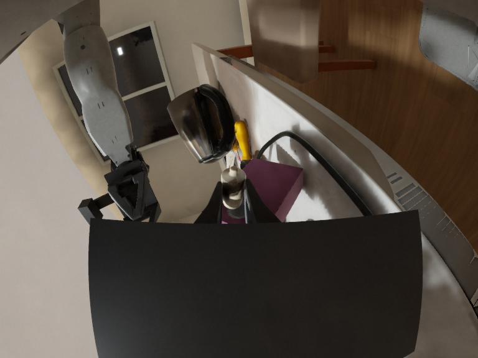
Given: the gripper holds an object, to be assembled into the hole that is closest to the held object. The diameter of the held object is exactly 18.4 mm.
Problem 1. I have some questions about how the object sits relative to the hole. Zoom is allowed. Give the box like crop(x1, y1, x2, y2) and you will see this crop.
crop(190, 140, 290, 240)
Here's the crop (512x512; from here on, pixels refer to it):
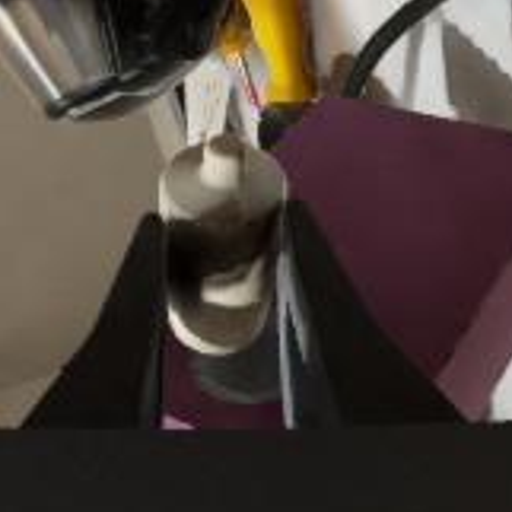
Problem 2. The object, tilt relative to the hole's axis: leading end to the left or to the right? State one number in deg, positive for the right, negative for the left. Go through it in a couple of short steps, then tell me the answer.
Leading end at (217,319)
30 mm back along its center line: (223,190)
If it were straight, that would be at (179,174)
The difference has a component of 39.2 px to the right
At about 6.83 px/mm, that's 39.2 / 6.83 = 5.7 mm
Its rear end leans asin(5.7 / 30) = 11° that way, so its leading end points to the left
=> -11
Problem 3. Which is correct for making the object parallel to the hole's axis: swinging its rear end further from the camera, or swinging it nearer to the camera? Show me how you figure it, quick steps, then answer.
If it were straight, the object would be seen about 48° from end-on
It's seen about 38° from end-on
Its rear end leans 48 - 38 = 10° nearer to the camera, so its leading end points further from the camera
=> Further
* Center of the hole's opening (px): (257,351)
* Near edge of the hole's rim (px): (267,391)
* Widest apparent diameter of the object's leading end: 96 px
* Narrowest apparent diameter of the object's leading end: 75 px
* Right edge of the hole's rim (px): (311,337)
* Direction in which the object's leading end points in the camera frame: [-0.06, 0.70, 0.71]
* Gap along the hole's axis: 8.9 mm
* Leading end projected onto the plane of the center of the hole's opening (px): (226,356)
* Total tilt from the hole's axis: 15°
